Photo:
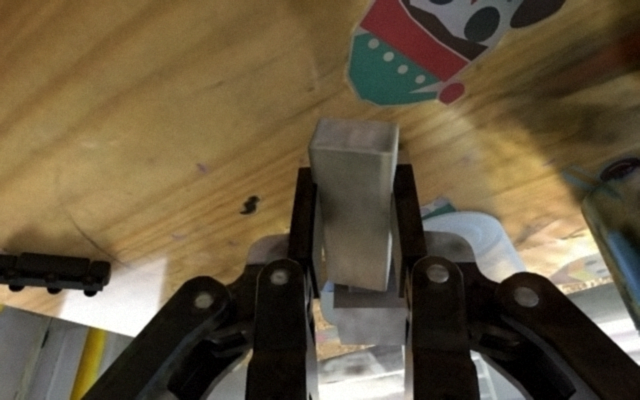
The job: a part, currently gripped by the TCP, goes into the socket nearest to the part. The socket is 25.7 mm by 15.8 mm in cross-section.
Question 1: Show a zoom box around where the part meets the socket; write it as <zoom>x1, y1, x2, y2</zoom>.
<zoom>300, 90, 550, 340</zoom>
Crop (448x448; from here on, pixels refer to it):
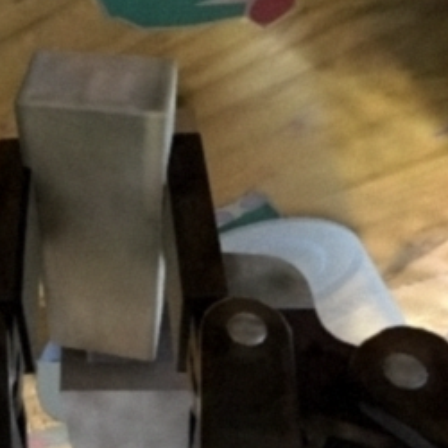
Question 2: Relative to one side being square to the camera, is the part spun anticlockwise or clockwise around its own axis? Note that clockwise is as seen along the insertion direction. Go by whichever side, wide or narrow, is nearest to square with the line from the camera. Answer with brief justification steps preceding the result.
Across its leading end, its midline runs from (57, 319) to (158, 335)
Square to the camera, that would run from (56, 328) to (158, 325)
So it's rolled about 12° clockwise
Final answer: Clockwise
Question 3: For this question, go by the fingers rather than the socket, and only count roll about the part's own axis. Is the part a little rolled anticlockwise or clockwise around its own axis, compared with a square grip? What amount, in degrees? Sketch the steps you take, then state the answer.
Across its leading end, its midline runs from (57, 319) to (158, 335)
Square in the fingers, that would run from (56, 327) to (158, 326)
So it's rolled about 11° clockwise
Final answer: Clockwise, 11°
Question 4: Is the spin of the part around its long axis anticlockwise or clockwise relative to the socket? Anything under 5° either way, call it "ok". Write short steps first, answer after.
Across its leading end, its midline runs from (57, 319) to (158, 335)
Matched to the socket, that would run from (56, 327) to (158, 326)
So it's rolled about 11° clockwise
Final answer: Clockwise
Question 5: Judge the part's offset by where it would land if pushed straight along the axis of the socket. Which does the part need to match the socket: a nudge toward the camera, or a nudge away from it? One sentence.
It needs a nudge away from the camera.
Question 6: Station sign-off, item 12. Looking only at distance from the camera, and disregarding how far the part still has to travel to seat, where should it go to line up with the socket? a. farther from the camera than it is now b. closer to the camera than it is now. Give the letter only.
a
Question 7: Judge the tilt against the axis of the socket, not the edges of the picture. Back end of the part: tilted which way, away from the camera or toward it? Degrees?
Away from the camera, 6°
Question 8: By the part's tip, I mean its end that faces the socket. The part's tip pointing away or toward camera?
toward
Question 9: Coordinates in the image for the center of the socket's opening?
(139, 331)
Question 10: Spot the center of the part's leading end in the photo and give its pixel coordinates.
(107, 327)
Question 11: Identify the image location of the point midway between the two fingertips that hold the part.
(99, 172)
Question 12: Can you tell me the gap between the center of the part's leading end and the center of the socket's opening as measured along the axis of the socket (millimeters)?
4.1 mm
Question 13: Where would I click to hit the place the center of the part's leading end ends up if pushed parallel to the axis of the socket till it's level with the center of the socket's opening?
(107, 334)
